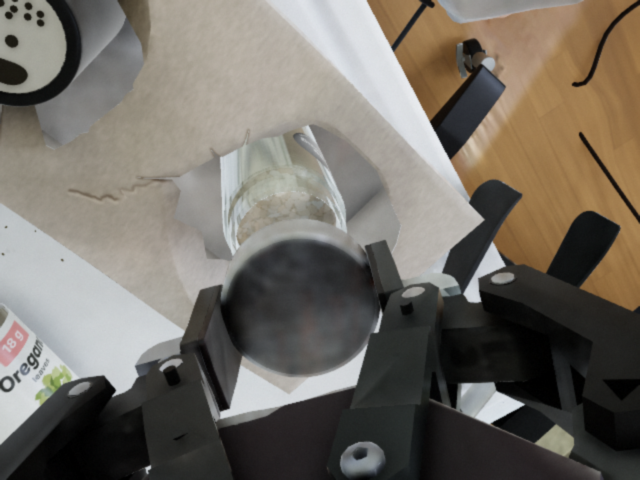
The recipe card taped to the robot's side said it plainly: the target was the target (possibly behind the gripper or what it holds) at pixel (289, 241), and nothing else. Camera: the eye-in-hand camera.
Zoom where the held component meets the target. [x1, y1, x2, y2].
[160, 110, 430, 380]
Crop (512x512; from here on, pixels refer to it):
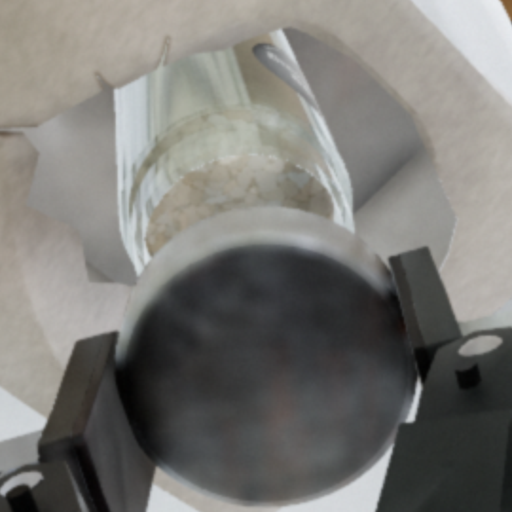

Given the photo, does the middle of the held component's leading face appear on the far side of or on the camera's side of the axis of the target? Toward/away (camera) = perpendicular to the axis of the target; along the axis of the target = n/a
Far side

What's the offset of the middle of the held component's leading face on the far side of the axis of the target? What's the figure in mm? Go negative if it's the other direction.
+2.9

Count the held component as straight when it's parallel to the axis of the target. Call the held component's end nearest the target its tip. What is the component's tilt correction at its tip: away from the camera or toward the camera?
The tip needs 9.7° toward the camera.

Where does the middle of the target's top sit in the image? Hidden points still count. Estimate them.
x=246, y=248

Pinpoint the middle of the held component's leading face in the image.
x=266, y=342

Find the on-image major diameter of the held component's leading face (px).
287

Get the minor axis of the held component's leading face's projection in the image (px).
262

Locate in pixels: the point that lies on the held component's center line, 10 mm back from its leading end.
x=266, y=369

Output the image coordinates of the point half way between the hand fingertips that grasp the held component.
x=268, y=341

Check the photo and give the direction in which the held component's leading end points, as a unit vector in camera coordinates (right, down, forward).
[-0.04, -0.33, 0.94]

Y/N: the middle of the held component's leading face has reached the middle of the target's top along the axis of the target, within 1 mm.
No

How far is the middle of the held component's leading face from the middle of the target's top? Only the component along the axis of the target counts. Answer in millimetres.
26.0 mm

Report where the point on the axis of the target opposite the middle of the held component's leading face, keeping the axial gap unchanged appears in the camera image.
x=264, y=326

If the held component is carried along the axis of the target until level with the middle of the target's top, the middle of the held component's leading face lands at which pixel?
x=247, y=263
